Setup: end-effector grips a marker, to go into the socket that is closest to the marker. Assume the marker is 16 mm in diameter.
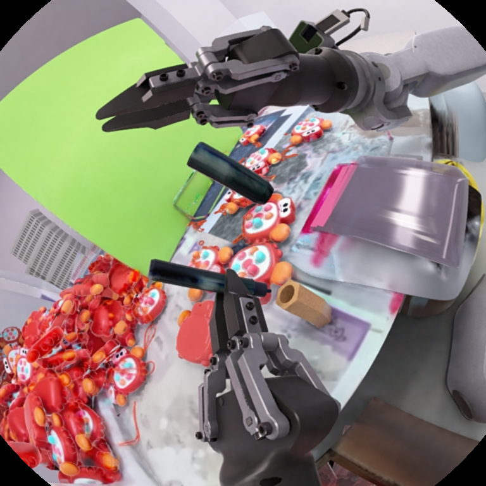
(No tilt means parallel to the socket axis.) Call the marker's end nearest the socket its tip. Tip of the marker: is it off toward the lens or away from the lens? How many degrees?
Away from the lens, 2°
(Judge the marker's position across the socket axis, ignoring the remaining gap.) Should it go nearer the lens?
No
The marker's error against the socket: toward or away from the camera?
Toward
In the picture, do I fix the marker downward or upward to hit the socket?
Fix it upward in the picture.
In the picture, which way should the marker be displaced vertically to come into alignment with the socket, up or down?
Up
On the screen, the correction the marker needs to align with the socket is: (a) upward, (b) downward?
(a) upward
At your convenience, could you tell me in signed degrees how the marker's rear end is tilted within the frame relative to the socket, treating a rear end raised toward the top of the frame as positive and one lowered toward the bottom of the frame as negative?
-16°
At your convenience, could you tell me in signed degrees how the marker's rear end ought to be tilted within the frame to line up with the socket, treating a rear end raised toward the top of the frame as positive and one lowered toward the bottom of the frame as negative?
+16°
